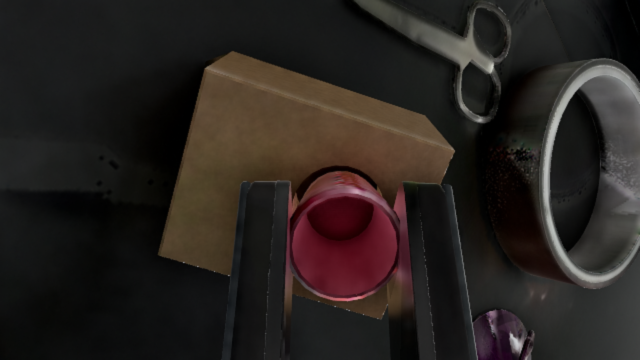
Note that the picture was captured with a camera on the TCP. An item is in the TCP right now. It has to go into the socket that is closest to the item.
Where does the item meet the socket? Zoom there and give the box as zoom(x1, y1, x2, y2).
zoom(230, 90, 450, 310)
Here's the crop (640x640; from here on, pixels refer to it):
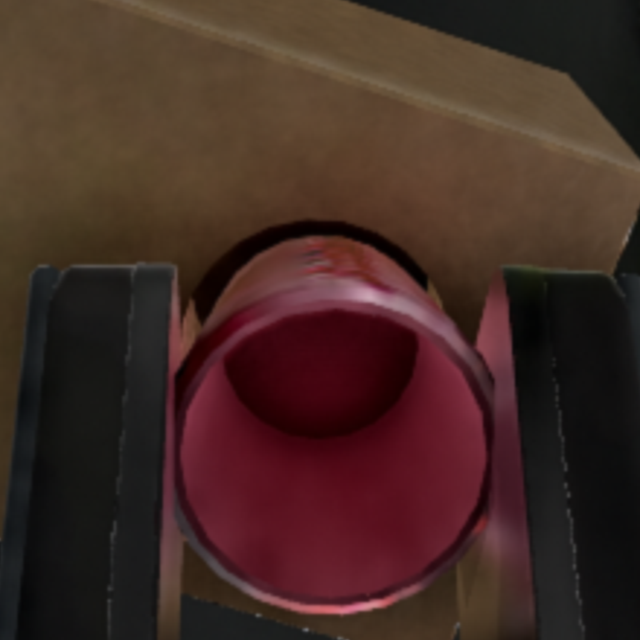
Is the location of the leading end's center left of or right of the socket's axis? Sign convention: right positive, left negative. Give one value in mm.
0.4
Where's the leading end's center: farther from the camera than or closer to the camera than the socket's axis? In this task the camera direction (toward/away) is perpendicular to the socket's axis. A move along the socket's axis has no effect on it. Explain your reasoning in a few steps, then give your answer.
Leading end at (319, 337), socket at (313, 346)
Gap along the axis ≈ 5.3 mm
Pushed straight in, it lands at (316, 305)
Its miss has a component of 40.3 px closer to the camera
Scale that way ≈ 14.23 px/mm
Offset = 40.3 / 14.23 = 2.8 mm
=> Closer
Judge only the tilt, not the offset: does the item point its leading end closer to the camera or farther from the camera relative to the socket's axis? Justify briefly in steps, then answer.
Leading end at (319, 337)
20 mm back along its center line: (334, 455)
If it were straight, that would be at (331, 493)
The difference has a component of 37.5 px closer to the camera
At about 18.32 px/mm, that's 37.5 / 18.32 = 2.0 mm
Its rear end leans asin(2.0 / 20) = 6° that way, so its leading end points farther from the camera
=> Farther
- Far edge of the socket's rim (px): (323, 466)
